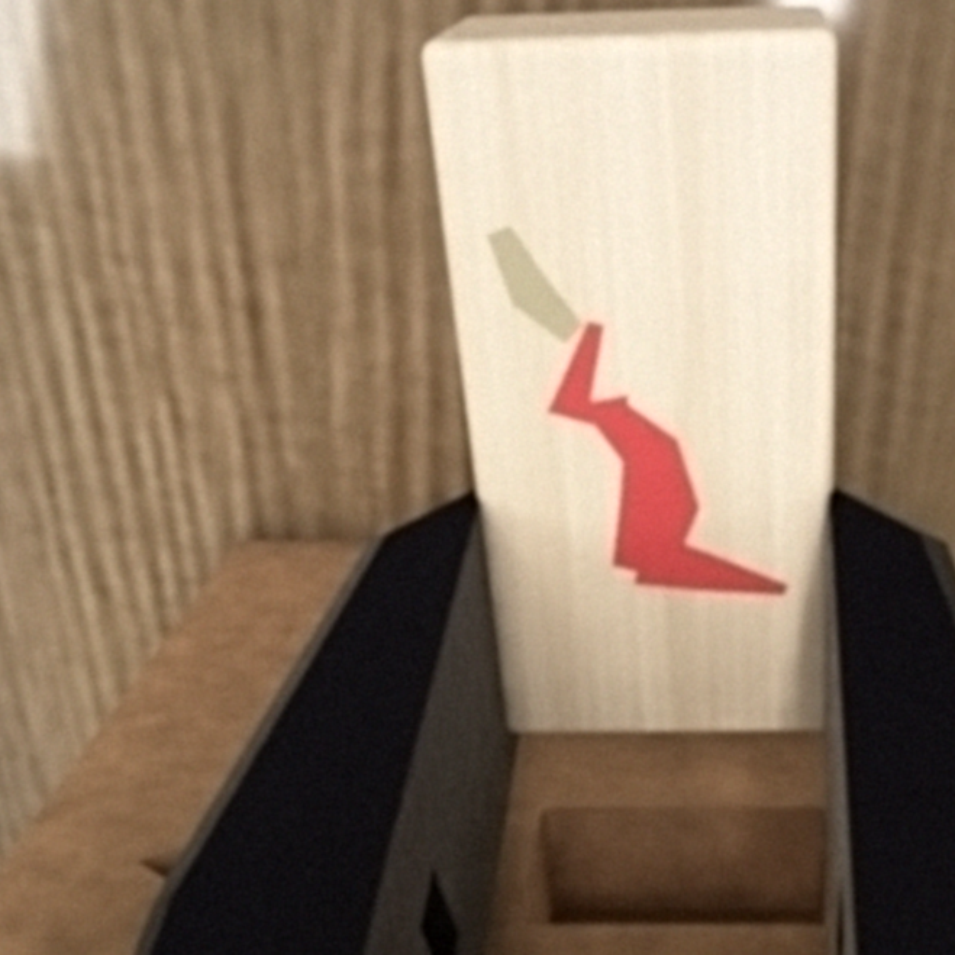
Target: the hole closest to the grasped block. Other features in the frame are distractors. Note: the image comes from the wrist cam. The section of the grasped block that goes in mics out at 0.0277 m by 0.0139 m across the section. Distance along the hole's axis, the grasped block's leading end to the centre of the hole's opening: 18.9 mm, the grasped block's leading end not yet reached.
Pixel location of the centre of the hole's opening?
(681, 861)
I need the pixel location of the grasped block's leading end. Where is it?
(671, 685)
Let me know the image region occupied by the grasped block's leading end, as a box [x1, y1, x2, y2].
[505, 637, 831, 737]
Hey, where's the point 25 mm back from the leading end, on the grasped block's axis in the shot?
(657, 435)
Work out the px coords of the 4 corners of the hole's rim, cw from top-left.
(541, 806), (827, 806), (839, 924), (517, 923)
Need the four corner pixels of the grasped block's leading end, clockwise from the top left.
(531, 641), (821, 637), (831, 735), (505, 737)
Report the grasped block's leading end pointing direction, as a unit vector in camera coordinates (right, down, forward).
[0.04, 0.91, 0.41]
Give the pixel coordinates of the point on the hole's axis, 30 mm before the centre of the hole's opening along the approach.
(670, 591)
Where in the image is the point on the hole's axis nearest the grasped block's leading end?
(674, 698)
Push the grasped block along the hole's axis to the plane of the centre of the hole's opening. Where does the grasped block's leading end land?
(678, 847)
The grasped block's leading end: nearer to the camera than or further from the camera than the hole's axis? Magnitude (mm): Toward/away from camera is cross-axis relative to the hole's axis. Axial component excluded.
1.9 mm further
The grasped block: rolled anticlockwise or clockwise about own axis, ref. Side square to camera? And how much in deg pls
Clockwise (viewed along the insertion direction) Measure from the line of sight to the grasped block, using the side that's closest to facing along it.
5 deg clockwise
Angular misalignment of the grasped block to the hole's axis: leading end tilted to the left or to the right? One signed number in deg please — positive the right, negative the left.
1
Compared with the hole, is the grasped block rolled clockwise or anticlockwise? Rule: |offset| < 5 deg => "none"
none
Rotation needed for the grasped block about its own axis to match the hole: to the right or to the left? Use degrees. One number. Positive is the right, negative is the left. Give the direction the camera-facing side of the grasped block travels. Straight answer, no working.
0
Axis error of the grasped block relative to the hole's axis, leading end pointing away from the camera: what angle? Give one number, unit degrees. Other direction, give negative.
1
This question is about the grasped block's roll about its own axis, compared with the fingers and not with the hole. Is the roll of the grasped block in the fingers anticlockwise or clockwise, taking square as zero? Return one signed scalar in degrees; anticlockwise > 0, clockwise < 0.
1
